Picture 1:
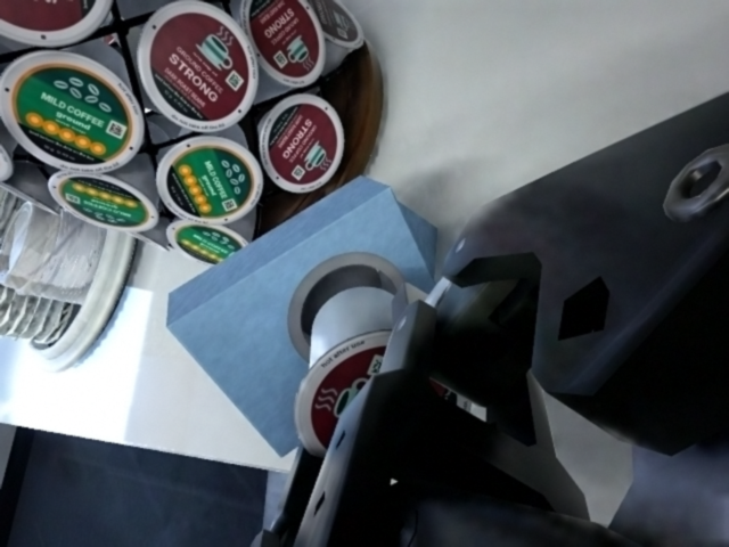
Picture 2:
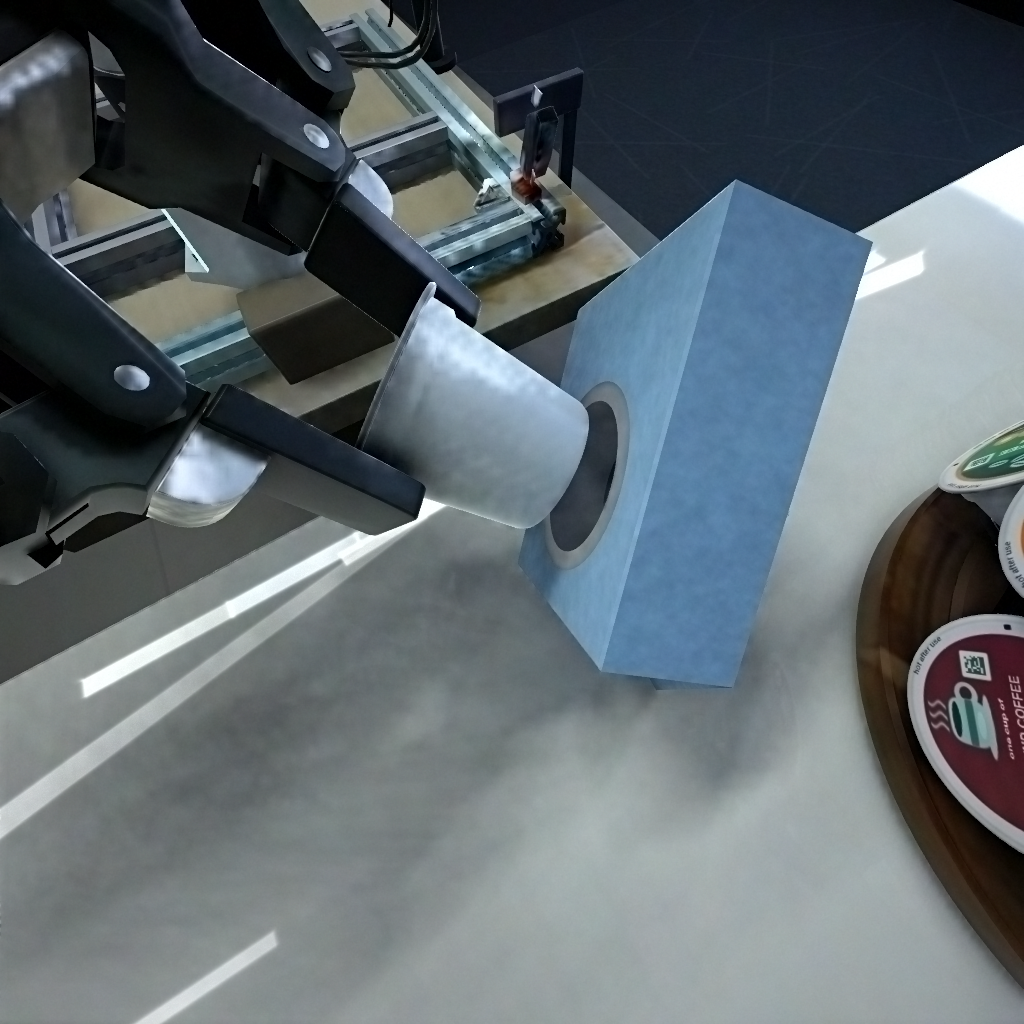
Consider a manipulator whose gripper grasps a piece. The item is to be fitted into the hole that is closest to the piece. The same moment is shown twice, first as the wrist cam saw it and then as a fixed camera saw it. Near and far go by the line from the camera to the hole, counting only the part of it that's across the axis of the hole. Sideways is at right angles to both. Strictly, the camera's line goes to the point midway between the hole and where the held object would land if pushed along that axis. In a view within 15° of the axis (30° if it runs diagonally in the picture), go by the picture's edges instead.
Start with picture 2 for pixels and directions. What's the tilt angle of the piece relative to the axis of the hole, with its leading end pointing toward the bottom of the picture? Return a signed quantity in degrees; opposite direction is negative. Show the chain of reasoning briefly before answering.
Leading end at (550, 467)
30 mm back along its center line: (445, 415)
If it were straight, that would be at (436, 440)
The difference has a component of 25.6 px toward the top of the picture
At about 4.14 px/mm, that's 25.6 / 4.14 = 6.2 mm
Its back end leans asin(6.2 / 30) = 12° that way, so its leading end points toward the bottom of the picture
Answer: 12
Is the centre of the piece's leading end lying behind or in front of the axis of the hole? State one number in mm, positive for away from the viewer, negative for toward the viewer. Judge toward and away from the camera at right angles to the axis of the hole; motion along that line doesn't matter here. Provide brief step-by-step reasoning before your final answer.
Picture 2: leading end at (550, 467), hole at (578, 476)
Picture 1: leading end at (361, 330), hole at (352, 314)
Let g be the gap along the axis, d the offset away from picture 2's camera, and s the offset downward in picture 2
s ≈ -0.6 mm
In picture 2 it looks 7.8 mm out along the axis: 0.93 g + 0.36 d = 7.8
In picture 1 it looks 6.4 mm out along the axis: 0.52 g + 0.85 d + 0.11 s = 6.4
Solving: g = 7.1 mm, d = 3.2 mm
Answer: 3.2
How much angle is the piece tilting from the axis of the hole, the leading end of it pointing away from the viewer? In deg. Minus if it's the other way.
3
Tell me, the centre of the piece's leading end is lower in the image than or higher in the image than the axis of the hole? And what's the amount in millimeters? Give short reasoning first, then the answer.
Leading end at (550, 467), hole at (578, 476)
Gap along the axis ≈ 7.1 mm
Pushed straight in, it lands at (574, 473)
Its miss has a component of 2.2 px toward the top of the picture
Scale that way ≈ 3.82 px/mm
Offset = 2.2 / 3.82 = 0.6 mm
Answer: higher, 0.6 mm
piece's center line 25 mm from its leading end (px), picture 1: (373, 369)
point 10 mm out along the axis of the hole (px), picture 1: (361, 326)
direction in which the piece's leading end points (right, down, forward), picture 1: [-0.15, -0.38, 0.91]
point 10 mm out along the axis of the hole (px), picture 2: (542, 468)
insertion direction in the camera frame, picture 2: [0.95, 0.20, 0.23]
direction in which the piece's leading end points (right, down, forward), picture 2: [0.87, 0.38, 0.30]
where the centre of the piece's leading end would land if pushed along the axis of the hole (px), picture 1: (354, 321)
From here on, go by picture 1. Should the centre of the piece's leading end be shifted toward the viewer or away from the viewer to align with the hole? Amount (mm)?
toward, 3.1 mm
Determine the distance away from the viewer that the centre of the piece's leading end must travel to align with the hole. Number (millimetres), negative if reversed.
-3.1
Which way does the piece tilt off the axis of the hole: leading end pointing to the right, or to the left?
right
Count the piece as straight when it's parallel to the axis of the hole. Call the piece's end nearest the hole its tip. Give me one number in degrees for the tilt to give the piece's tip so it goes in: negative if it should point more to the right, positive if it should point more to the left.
+11°
